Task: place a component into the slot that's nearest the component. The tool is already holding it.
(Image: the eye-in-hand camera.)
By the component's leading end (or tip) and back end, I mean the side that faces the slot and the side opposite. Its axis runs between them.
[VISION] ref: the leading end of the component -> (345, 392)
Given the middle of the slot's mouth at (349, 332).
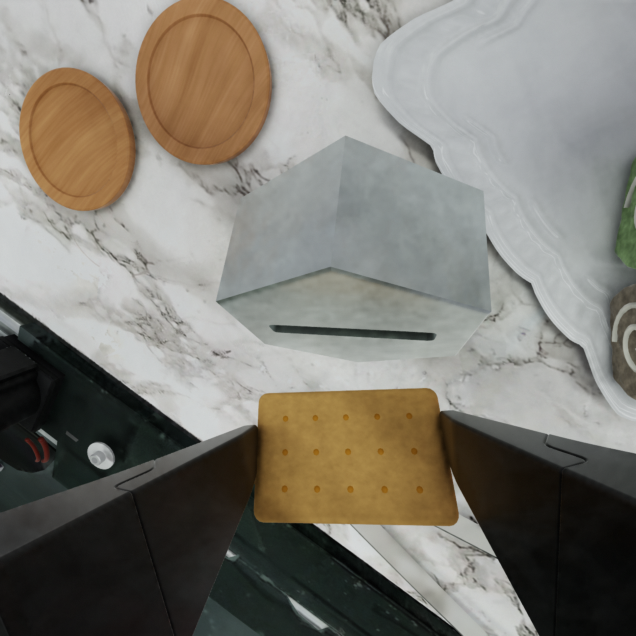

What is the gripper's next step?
Tilt the component's back end 7 deg to the left and 5 deg away from the viewer, pivoting on its leading end. Shift the component 2.5 mm away from the viewer. Then slide it straight in.
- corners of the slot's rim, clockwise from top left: (267, 324), (437, 333), (433, 341), (274, 332)
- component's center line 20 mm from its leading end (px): (347, 457)
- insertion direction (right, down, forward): [0.11, -0.94, 0.34]
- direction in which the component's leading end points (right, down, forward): [0.00, -0.91, 0.42]
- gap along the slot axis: 21.5 mm
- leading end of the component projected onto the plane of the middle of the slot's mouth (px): (350, 330)
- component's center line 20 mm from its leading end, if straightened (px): (339, 456)
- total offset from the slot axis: 2.5 mm
